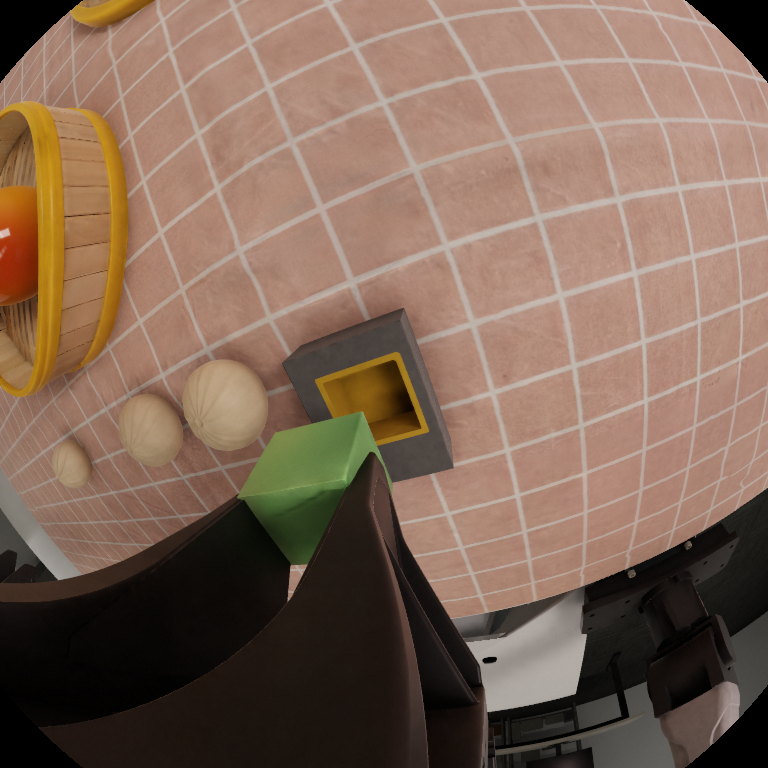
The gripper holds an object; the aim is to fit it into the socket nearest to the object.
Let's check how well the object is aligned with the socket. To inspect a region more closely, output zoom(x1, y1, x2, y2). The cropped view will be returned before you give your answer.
zoom(200, 310, 460, 570)
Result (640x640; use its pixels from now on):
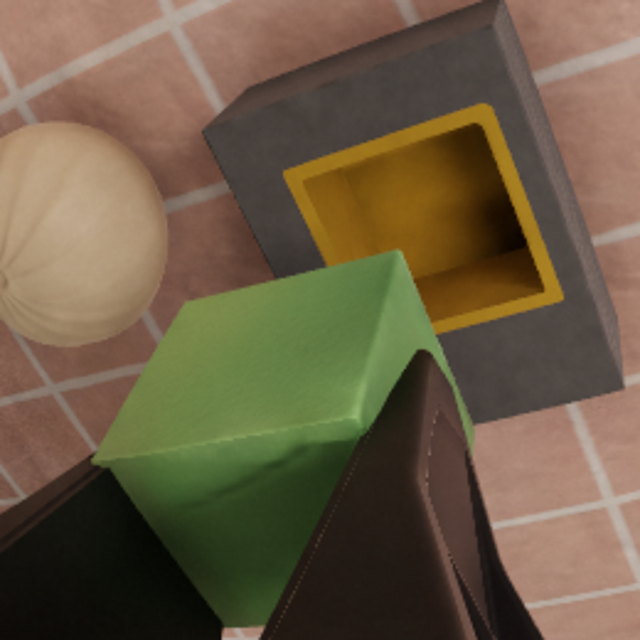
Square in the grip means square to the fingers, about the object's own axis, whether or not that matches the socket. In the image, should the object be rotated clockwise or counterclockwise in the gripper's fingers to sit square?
clockwise
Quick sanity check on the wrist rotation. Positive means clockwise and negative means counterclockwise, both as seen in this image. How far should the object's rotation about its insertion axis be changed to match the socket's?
-4°
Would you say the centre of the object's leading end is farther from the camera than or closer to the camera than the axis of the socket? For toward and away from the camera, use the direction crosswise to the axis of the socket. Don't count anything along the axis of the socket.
farther
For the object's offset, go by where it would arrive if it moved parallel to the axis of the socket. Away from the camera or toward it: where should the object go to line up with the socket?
Toward it
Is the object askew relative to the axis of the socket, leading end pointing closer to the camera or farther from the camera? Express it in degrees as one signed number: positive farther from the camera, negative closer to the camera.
-1
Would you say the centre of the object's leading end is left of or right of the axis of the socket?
left
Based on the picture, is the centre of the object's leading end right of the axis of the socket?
no
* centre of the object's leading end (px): [332, 369]
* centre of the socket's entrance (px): [424, 237]
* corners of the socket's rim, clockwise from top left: [300, 180], [480, 120], [546, 292], [377, 336]
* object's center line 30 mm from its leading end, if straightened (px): [275, 514]
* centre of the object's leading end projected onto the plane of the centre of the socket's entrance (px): [380, 247]
